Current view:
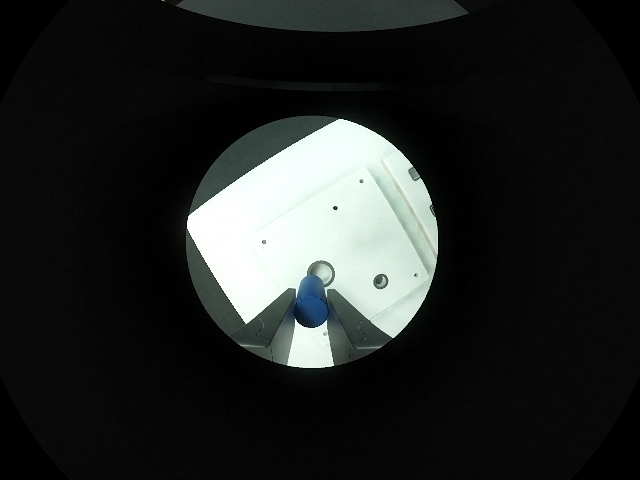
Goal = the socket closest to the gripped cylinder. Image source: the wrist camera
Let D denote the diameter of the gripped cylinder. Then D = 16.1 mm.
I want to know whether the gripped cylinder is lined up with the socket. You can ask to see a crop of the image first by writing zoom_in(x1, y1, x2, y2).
zoom_in(270, 230, 370, 330)
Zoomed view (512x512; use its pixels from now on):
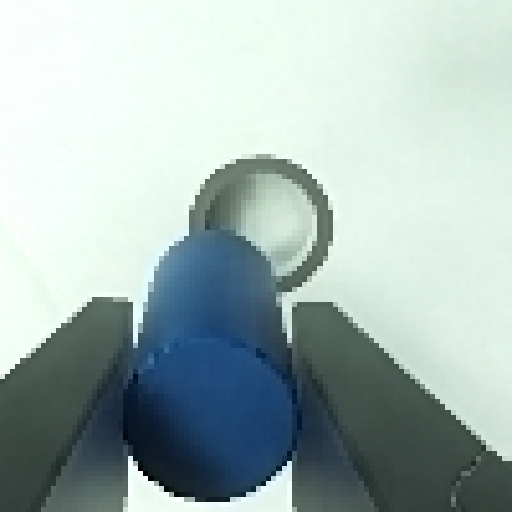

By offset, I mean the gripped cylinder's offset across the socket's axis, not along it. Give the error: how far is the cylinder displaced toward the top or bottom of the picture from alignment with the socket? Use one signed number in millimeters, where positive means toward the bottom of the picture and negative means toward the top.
+2 mm

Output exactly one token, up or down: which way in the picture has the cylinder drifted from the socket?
down

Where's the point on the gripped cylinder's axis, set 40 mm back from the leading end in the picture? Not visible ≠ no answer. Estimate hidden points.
(211, 390)

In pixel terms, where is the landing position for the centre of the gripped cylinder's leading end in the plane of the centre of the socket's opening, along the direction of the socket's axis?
(216, 242)

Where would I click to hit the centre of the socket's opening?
(261, 227)

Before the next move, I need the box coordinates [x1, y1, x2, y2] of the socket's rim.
[205, 172, 316, 281]

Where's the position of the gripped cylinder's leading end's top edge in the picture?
(213, 229)

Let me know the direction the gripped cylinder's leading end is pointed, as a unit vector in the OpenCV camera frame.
[-0.03, -0.05, 1.00]

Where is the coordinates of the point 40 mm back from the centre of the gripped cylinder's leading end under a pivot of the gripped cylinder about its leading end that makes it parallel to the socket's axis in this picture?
(210, 387)

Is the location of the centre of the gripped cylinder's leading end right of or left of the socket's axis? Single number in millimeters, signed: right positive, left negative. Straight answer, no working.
-7

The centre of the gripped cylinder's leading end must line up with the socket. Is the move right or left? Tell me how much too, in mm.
Right, 7 mm

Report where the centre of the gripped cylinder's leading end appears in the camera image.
(214, 290)
